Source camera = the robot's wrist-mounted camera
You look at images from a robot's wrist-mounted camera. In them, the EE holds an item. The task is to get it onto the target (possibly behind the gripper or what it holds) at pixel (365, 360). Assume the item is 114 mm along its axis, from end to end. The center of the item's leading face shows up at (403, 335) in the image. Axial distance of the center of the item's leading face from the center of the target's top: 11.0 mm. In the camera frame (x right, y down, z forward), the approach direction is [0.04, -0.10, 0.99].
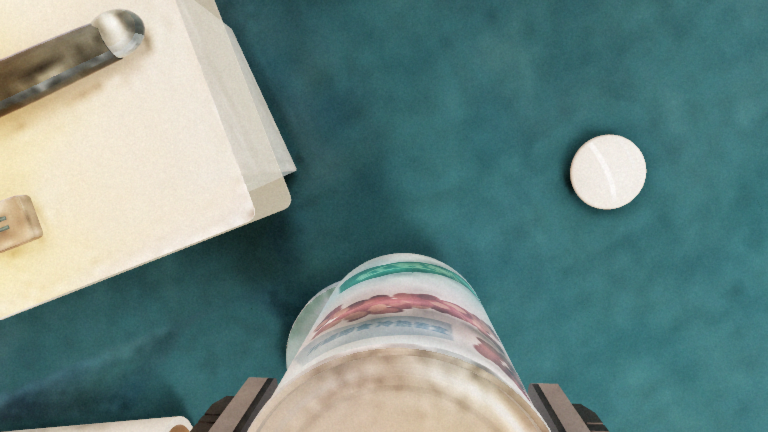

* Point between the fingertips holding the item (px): (401, 416)
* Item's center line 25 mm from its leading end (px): (403, 356)
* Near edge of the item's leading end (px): (412, 253)
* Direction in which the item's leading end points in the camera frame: [0.04, -0.09, 1.00]
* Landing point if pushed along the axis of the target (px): (403, 327)
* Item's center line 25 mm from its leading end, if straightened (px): (403, 357)
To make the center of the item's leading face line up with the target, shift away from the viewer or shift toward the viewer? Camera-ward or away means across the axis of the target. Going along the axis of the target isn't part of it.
Away
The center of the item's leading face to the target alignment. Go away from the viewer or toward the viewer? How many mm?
15.6 mm away
